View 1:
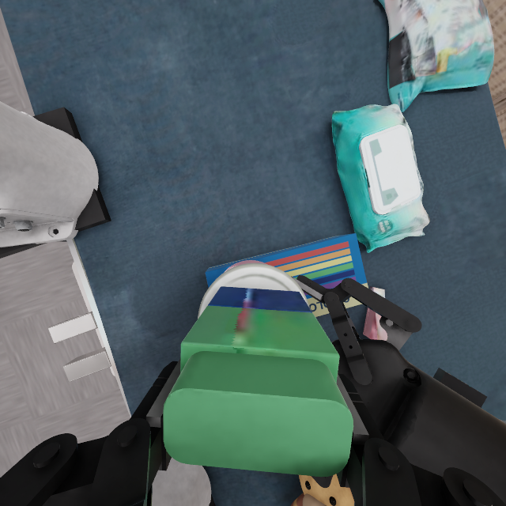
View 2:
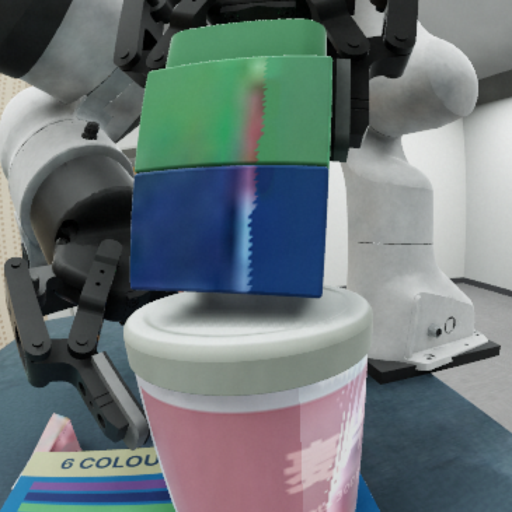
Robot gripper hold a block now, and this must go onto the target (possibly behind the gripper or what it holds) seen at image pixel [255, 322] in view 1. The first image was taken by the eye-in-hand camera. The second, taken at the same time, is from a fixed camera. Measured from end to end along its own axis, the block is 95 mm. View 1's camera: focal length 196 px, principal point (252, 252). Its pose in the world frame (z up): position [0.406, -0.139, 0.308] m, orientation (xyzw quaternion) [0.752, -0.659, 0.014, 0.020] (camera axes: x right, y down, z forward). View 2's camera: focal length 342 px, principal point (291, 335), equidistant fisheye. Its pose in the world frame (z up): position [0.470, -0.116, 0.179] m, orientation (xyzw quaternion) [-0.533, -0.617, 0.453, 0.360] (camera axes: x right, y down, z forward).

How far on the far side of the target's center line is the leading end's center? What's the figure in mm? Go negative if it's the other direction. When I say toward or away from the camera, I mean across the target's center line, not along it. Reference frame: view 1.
1

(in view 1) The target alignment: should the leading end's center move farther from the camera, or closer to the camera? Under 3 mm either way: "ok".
ok

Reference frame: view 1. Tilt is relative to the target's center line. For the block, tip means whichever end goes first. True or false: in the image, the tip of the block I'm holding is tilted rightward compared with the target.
True

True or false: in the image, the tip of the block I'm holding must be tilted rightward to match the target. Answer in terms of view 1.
False

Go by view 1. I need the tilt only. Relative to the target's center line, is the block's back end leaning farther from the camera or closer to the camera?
farther

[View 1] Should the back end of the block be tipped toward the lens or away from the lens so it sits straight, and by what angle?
Toward the lens, 5°
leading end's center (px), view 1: (257, 326)
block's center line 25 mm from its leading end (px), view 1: (256, 344)
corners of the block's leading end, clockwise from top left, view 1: (220, 285), (299, 291), (293, 364), (217, 358)
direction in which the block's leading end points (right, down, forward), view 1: [0.04, -0.12, 0.99]
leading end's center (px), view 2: (241, 285)
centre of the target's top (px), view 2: (246, 302)
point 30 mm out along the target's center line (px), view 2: (240, 223)
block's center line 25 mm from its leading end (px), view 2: (244, 219)
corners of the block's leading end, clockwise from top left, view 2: (128, 290), (196, 277), (323, 283), (322, 299)
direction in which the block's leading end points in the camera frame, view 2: [-0.05, 0.97, 0.23]
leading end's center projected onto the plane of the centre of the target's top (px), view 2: (243, 302)
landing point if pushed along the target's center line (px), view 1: (256, 322)
